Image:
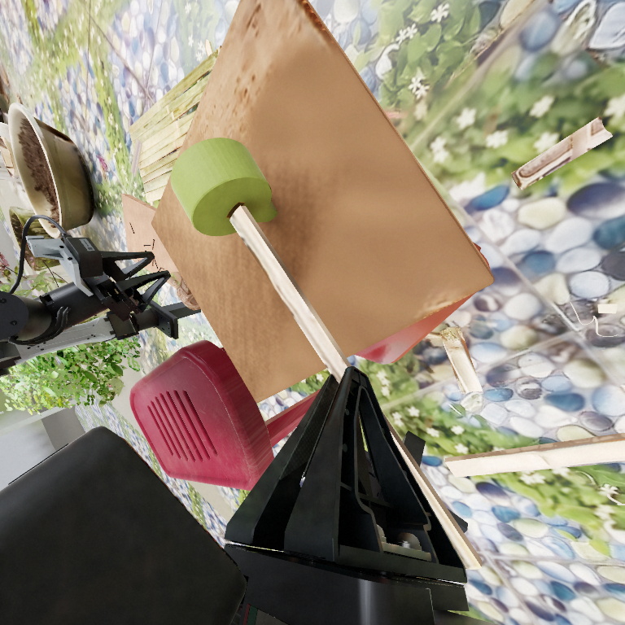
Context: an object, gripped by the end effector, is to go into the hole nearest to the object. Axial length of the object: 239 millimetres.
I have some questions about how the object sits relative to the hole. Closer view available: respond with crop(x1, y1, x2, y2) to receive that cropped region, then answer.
crop(180, 200, 280, 300)
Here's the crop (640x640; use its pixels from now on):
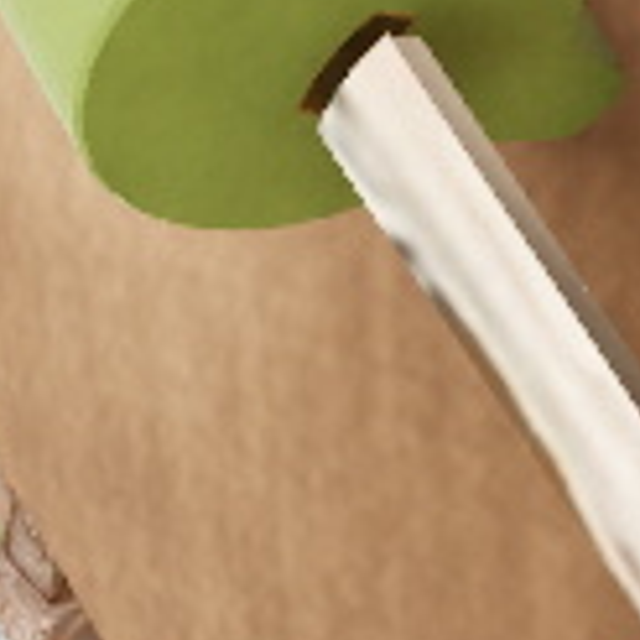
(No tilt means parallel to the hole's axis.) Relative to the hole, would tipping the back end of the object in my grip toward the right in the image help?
No
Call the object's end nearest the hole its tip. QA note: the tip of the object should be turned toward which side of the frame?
Right
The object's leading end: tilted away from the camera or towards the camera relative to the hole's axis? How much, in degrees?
0 degrees
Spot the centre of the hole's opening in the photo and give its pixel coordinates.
[351, 65]
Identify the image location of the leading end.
[363, 85]
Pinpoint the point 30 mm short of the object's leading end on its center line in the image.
[538, 348]
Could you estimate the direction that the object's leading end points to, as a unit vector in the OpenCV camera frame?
[-0.55, -0.83, 0.04]
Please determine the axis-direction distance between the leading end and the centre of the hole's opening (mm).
2.2 mm
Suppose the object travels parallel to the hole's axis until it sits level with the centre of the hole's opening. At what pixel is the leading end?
[351, 65]
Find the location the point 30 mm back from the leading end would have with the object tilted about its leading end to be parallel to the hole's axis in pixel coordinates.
[521, 357]
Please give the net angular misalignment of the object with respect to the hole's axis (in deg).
3 degrees
